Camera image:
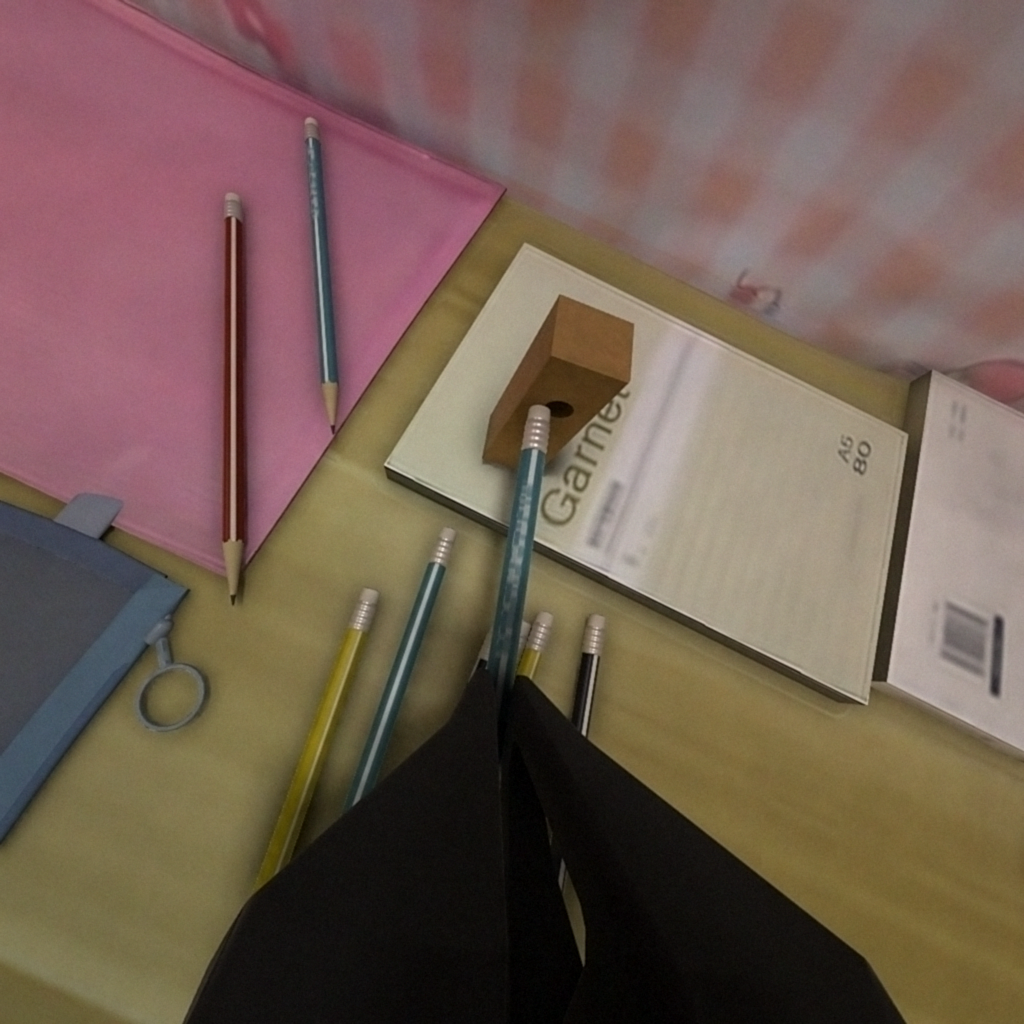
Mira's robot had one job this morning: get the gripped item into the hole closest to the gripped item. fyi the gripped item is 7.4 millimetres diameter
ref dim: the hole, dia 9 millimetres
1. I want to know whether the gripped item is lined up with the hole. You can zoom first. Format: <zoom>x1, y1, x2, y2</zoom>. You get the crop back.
<zoom>480, 360, 620, 500</zoom>
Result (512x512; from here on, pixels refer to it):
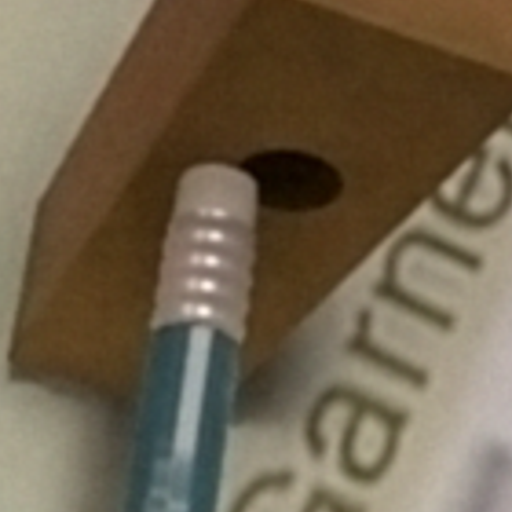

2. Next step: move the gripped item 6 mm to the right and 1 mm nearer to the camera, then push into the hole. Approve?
Yes. It's already straight, so go ahead.

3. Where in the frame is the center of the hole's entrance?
[288, 181]

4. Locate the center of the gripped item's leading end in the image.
[219, 181]

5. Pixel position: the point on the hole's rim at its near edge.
[294, 149]

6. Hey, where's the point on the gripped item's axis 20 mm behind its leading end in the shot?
[186, 399]

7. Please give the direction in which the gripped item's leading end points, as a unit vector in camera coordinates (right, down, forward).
[0.15, -0.93, 0.34]

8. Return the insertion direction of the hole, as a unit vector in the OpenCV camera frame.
[0.15, -0.93, 0.34]

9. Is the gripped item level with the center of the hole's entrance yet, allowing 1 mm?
Yes

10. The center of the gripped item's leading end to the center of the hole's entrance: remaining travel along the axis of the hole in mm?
0 mm

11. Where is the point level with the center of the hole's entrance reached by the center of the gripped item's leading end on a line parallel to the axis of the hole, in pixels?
[220, 176]

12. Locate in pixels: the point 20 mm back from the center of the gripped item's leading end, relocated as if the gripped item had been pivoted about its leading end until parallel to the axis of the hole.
[187, 398]
